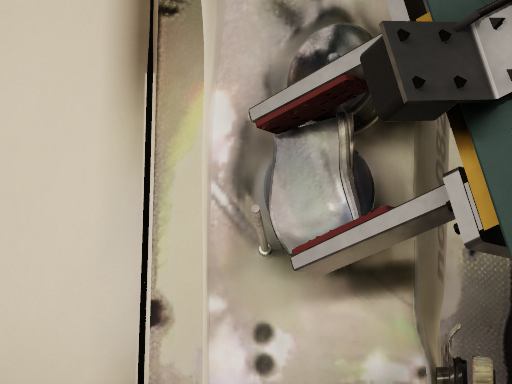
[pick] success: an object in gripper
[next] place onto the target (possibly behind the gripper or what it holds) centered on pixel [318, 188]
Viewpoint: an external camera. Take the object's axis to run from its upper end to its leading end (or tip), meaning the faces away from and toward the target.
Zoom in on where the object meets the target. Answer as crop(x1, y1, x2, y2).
crop(200, 110, 400, 310)
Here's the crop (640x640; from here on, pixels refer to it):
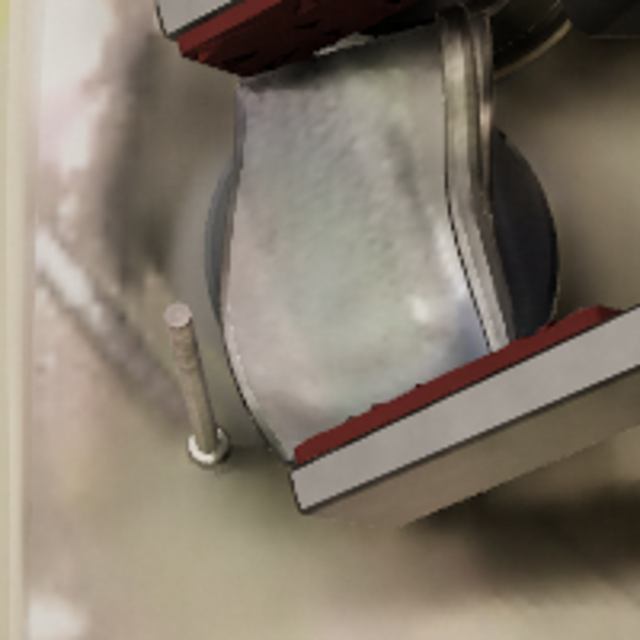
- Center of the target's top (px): (379, 252)
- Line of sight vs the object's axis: 19°
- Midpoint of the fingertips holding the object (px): (276, 260)
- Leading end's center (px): (362, 244)
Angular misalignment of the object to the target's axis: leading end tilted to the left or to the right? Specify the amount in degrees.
Left, 1°
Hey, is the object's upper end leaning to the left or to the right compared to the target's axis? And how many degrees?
Right, 1°
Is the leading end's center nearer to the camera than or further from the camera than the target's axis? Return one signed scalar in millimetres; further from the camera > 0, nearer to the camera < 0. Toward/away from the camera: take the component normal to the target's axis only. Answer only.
-0.4
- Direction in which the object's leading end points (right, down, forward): [0.06, 0.32, 0.95]
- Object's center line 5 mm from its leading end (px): (360, 229)
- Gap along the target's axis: 4.8 mm
